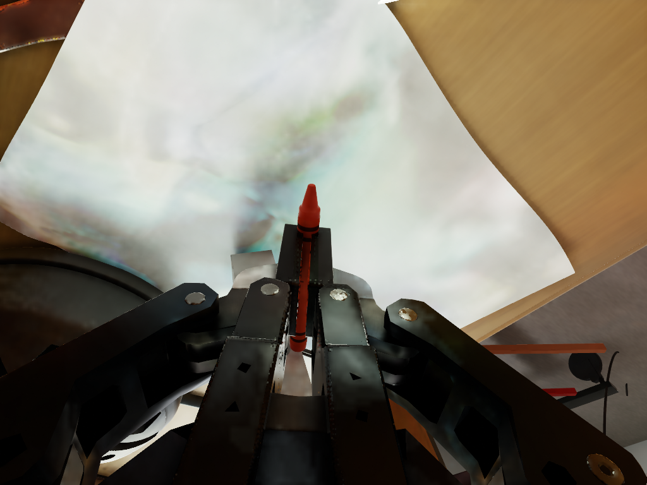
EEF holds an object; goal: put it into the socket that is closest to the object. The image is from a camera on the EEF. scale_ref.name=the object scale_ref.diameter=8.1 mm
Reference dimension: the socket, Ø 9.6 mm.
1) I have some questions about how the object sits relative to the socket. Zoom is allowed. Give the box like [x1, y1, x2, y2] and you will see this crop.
[260, 290, 360, 390]
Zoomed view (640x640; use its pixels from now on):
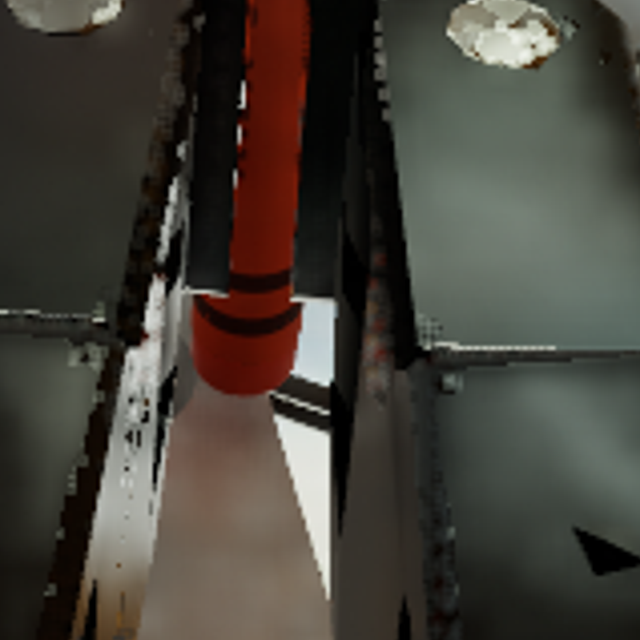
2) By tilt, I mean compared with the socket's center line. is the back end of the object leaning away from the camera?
yes
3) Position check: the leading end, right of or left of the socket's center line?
right
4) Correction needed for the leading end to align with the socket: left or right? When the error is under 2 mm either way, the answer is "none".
left
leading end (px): [243, 357]
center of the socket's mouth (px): [131, 374]
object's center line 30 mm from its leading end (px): [269, 51]
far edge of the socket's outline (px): [136, 319]
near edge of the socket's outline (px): [127, 431]
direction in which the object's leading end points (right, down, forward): [-0.10, 0.83, 0.55]
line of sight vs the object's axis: 41 deg
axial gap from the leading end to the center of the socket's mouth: 2.9 mm
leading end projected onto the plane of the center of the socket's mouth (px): [241, 381]
